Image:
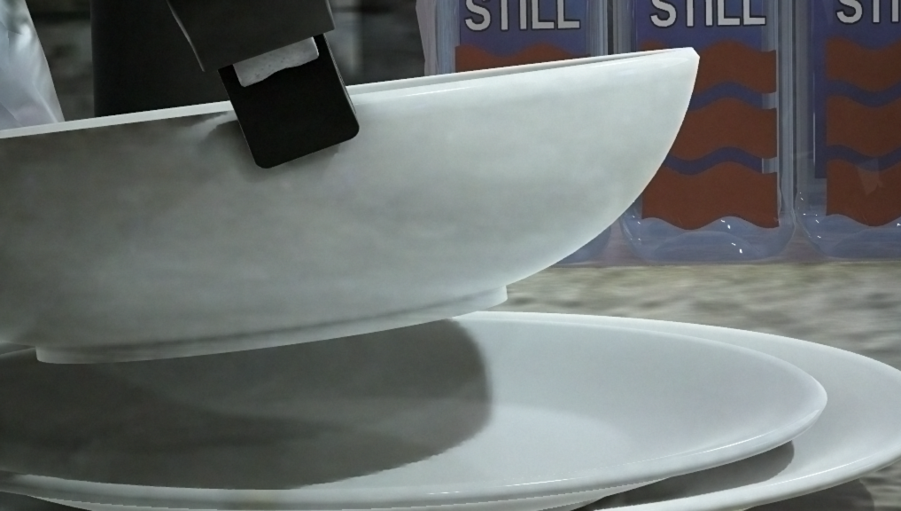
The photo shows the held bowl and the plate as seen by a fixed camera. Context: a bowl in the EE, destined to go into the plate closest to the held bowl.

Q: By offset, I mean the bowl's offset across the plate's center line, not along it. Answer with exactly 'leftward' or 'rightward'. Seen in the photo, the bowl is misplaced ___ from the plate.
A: leftward
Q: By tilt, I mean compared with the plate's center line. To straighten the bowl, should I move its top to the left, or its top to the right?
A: Top to the right
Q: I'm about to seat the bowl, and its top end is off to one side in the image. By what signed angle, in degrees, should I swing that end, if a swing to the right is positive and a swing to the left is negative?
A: 6°
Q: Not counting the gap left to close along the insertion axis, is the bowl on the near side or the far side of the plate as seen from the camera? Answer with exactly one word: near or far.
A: far
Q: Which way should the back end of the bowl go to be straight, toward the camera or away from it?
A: Toward the camera, by 5°.
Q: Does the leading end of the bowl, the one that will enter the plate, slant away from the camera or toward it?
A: toward
